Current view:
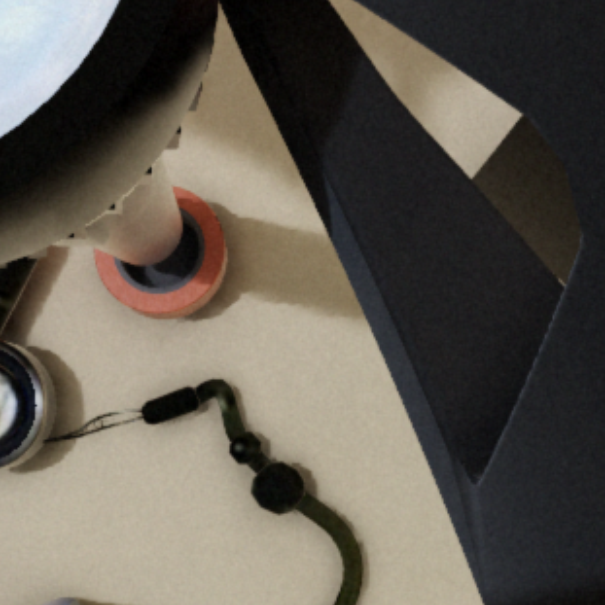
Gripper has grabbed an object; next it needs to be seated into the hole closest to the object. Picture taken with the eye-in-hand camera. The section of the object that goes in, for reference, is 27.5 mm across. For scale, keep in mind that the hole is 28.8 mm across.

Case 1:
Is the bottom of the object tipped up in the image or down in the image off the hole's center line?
Up
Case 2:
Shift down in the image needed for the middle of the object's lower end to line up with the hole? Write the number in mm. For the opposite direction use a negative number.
6.9
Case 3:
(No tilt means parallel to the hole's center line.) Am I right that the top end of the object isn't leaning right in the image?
No
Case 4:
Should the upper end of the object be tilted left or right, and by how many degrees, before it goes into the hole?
Left, 4 degrees
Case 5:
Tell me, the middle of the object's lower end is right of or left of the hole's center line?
Left
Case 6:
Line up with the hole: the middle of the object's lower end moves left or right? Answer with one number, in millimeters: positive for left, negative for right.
-4.8
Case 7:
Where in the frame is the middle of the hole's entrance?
(158, 247)
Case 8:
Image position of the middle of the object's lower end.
(143, 226)
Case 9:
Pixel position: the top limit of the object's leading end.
(142, 187)
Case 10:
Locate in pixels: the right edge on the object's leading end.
(182, 225)
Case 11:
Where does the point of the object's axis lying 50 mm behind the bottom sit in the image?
(130, 212)
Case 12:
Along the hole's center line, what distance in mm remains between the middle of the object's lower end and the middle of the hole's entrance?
Hard to tell when looking along the axis: about 0 to 26 mm. A look from the side would settle it.
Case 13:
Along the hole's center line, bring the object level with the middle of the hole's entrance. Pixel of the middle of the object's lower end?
(145, 229)
